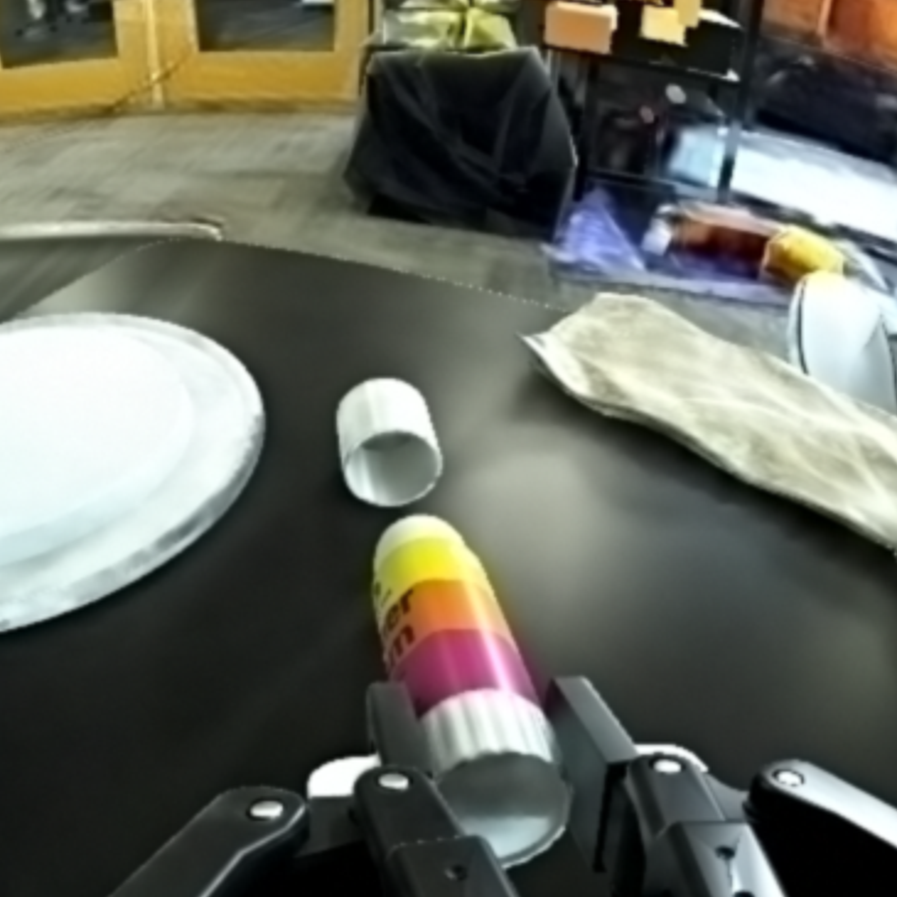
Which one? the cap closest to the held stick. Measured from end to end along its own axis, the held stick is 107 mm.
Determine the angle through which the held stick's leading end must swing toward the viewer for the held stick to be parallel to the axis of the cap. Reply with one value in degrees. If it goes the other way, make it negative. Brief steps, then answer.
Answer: Leading end at [418, 553]
50 mm back along its center line: [447, 647]
If it were straight, that would be at [445, 693]
The difference has a component of 38.3 px toward the viewer
At about 2.67 px/mm, that's 38.3 / 2.67 = 14.3 mm
Its back end leans asin(14.3 / 50) = 17° that way, so its leading end points away from the viewer
So: 17
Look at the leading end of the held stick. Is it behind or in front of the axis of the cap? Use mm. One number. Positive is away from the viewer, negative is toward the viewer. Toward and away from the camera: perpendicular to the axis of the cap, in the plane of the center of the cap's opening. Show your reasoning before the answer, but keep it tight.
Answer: Leading end at [418, 553], cap at [392, 468]
Gap along the axis ≈ 36.3 mm
Pushed straight in, it lands at [401, 475]
Its miss has a component of 8.4 px away from the viewer
Scale that way ≈ 2.56 px/mm
Offset = 8.4 / 2.56 = 3.3 mm
So: 3.3
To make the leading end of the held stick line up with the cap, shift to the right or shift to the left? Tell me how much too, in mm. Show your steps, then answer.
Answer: Leading end at [418, 553], cap at [392, 468]
Gap along the axis ≈ 36.3 mm
Pushed straight in, it lands at [401, 475]
Its miss has a component of 7.5 px to the right
Scale that way ≈ 3.25 px/mm
Offset = 7.5 / 3.25 = 2.3 mm
So: 2.3 mm left
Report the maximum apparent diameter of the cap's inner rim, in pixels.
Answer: 92
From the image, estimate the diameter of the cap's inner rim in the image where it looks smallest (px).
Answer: 72
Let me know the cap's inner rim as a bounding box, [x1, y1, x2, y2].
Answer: [346, 430, 438, 503]
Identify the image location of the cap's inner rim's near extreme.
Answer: [384, 431]
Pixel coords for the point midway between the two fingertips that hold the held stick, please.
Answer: [475, 727]
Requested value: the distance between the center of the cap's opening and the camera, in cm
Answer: 27.4 cm
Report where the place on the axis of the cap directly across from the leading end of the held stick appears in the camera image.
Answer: [408, 546]
